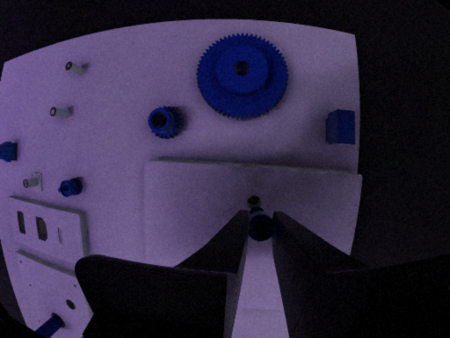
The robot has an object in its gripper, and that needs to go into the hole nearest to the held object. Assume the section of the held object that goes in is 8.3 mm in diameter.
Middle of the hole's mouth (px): (253, 202)
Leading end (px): (256, 213)
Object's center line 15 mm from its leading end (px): (258, 220)
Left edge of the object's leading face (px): (249, 213)
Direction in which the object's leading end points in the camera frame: [0.08, -0.06, 1.00]
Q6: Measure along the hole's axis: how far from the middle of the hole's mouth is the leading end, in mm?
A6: Unclear from nearly end-on: about 15 to 31 mm. A look from the side would help.
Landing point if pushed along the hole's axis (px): (255, 206)
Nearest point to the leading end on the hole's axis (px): (255, 208)
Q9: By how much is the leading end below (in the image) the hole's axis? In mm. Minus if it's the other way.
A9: +3
